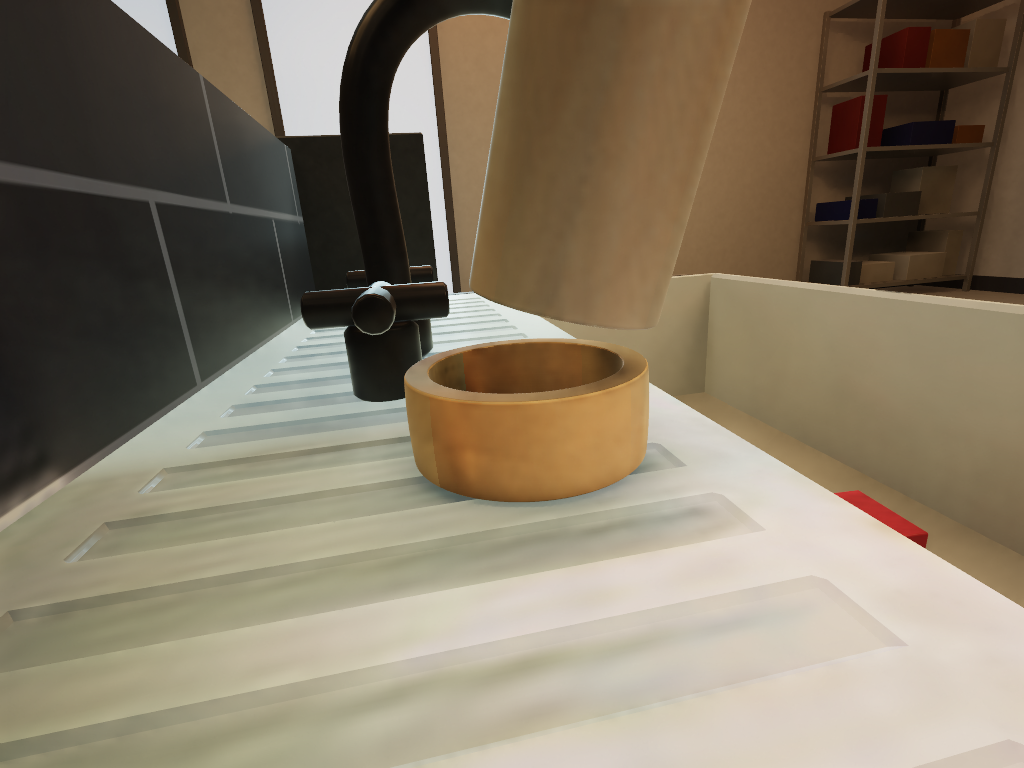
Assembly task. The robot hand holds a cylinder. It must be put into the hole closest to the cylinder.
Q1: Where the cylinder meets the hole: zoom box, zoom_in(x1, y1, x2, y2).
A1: zoom_in(350, 0, 910, 560)
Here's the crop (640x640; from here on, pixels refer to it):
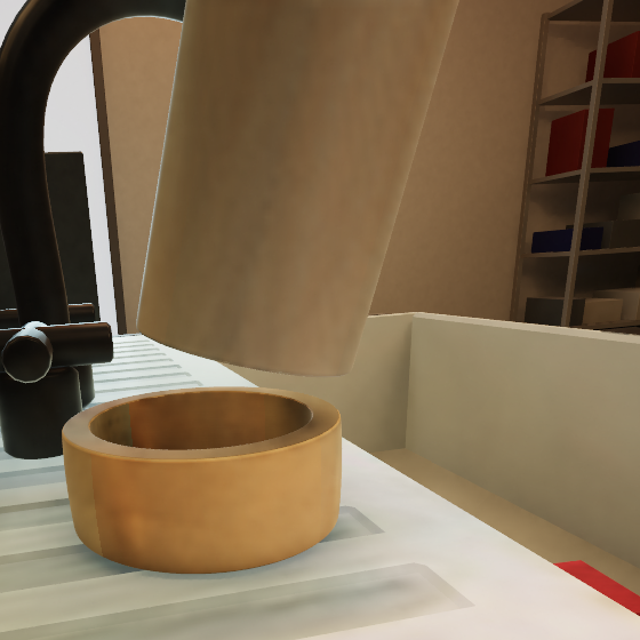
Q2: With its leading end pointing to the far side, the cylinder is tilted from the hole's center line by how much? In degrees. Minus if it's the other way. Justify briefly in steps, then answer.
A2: If it were straight, the cylinder would be seen about 82° from end-on
It's seen about 81° from end-on
Its back end leans 82 - 81 = 1° to the near side, so its leading end points to the far side
Final answer: 1
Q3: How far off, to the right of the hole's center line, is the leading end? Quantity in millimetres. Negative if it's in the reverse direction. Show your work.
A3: Leading end at [242, 347], hole at [199, 414]
Gap along the axis ≈ 10.2 mm
Pushed straight in, it lands at [244, 420]
Its miss has a component of 44.6 px right
Scale that way ≈ 6.92 px/mm
Offset = 44.6 / 6.92 = 6.4 mm
Final answer: 6.4
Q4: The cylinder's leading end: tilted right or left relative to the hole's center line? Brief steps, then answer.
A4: Leading end at [242, 347]
30 mm back along its center line: [297, 98]
If it were straight, that would be at [234, 96]
The difference has a component of 62.7 px right
At about 8.49 px/mm, that's 62.7 / 8.49 = 7.4 mm
Its back end leans asin(7.4 / 30) = 14° that way, so its leading end points left
Final answer: Left
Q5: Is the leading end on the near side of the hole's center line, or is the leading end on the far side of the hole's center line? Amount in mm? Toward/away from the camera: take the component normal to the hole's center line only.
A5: Near side, 4.2 mm
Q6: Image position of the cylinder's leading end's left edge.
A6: [135, 327]
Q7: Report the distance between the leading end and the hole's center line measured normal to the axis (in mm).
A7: 7.7 mm
